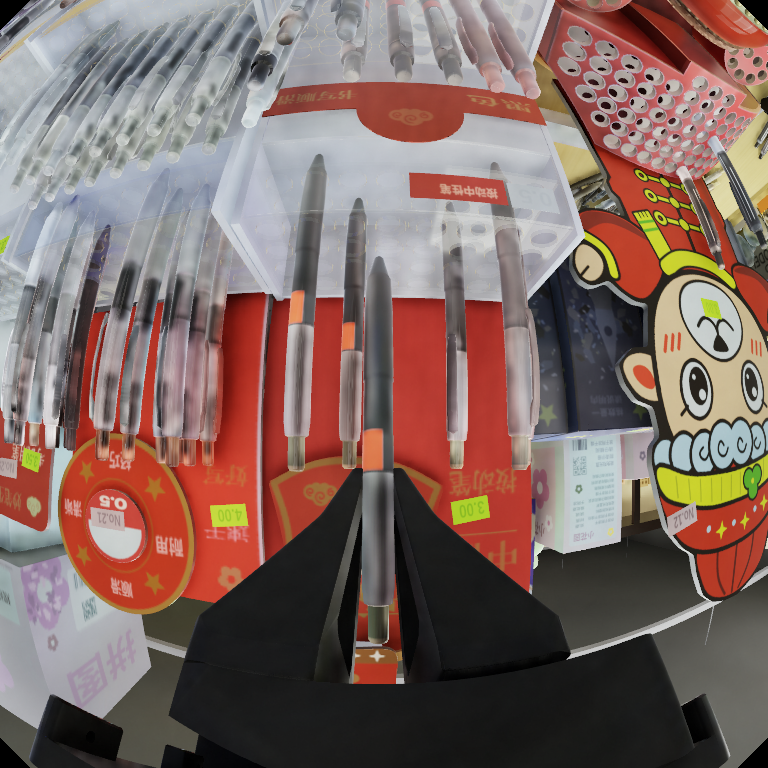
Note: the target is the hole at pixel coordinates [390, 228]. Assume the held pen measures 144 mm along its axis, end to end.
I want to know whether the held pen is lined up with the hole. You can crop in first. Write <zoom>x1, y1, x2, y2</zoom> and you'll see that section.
<zoom>290, 180, 450, 340</zoom>
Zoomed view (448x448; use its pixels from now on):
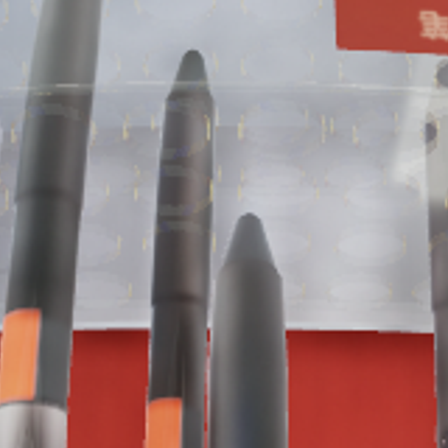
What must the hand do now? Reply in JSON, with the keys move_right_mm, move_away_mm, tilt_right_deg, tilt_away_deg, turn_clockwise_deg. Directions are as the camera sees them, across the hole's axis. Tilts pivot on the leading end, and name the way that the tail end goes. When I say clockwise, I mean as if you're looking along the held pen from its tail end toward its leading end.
{"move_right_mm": 5.0, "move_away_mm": -9.1, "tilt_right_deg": 0, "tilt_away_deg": 12, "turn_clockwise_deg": 0}
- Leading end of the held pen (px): [248, 217]
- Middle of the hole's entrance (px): [282, 134]
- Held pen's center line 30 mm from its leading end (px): [247, 376]
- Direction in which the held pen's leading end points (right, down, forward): [0.00, -0.91, 0.40]
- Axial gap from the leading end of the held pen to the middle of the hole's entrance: 9 mm
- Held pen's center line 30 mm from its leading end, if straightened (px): [247, 397]
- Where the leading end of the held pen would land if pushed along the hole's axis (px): [249, 169]
